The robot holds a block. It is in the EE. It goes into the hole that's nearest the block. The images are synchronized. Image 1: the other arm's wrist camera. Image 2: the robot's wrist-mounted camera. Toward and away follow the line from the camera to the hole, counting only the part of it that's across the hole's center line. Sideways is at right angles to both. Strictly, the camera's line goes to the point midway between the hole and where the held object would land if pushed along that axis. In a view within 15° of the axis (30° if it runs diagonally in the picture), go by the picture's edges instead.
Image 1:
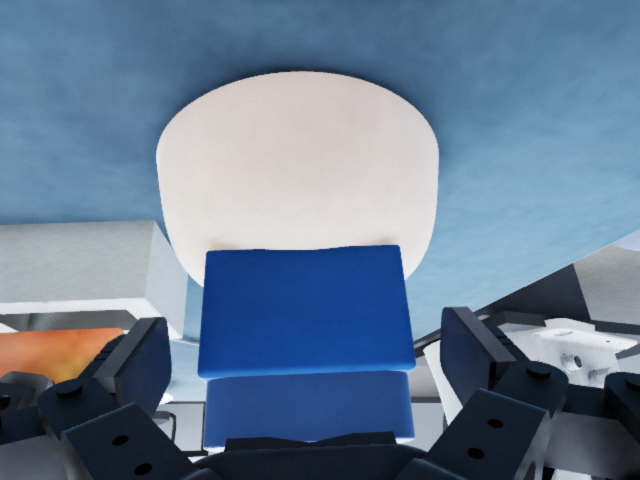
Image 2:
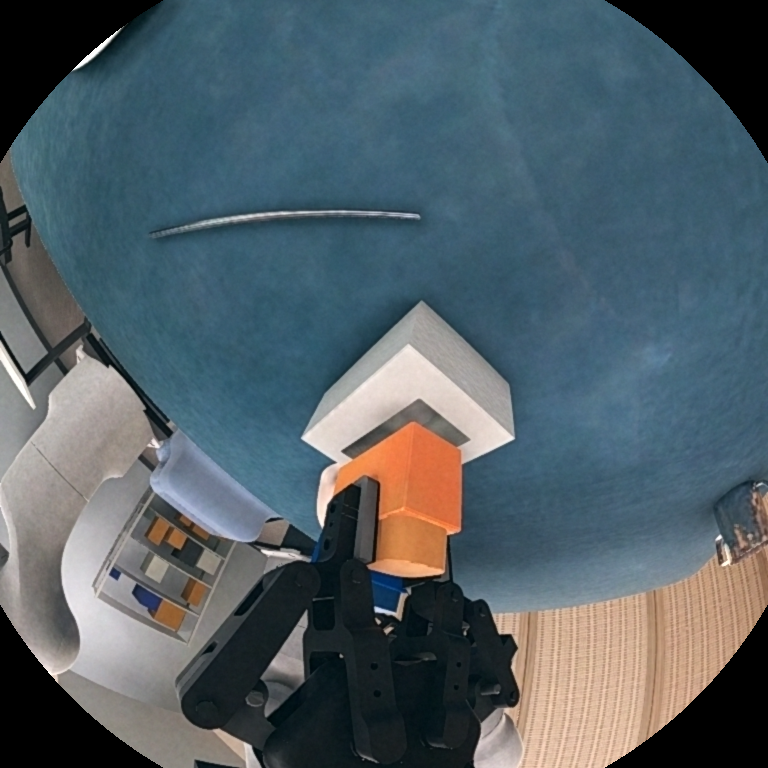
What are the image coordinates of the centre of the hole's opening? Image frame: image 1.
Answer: [72, 322]
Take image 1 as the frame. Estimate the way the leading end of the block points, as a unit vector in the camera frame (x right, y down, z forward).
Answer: [-0.04, -0.84, 0.54]
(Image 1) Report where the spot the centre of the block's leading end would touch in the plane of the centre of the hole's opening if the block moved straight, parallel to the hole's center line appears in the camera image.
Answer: [73, 323]
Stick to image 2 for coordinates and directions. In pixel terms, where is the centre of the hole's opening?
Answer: [400, 447]
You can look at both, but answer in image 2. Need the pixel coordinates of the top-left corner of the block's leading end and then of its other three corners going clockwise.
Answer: [339, 468], [413, 420], [462, 450], [382, 489]
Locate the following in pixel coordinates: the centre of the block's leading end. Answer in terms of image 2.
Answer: [395, 461]
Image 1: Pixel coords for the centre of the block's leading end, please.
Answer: [69, 341]
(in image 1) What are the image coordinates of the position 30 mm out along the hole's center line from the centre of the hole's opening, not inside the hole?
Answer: [60, 383]
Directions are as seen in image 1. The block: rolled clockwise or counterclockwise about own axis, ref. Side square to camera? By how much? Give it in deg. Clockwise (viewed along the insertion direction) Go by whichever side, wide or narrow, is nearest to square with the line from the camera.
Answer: 29 degrees counterclockwise
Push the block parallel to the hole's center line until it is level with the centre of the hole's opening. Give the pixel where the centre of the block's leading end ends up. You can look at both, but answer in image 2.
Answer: [399, 446]
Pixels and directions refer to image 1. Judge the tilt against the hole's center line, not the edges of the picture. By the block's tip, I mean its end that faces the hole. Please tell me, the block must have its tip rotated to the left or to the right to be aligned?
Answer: To the left.
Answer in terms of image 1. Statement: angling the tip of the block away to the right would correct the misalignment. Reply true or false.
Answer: false
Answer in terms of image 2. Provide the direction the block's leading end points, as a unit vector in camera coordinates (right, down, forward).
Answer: [0.14, -0.69, 0.71]
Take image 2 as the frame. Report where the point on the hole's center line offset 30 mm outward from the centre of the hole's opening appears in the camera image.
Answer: [387, 496]
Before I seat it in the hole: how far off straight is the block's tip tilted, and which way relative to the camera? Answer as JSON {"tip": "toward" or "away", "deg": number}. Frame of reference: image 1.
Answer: {"tip": "away", "deg": 5}
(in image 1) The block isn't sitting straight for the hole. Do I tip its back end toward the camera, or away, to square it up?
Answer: Away
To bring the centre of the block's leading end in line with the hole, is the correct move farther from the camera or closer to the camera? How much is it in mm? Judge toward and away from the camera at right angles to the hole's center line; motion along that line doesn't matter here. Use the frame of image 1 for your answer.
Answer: 0 mm
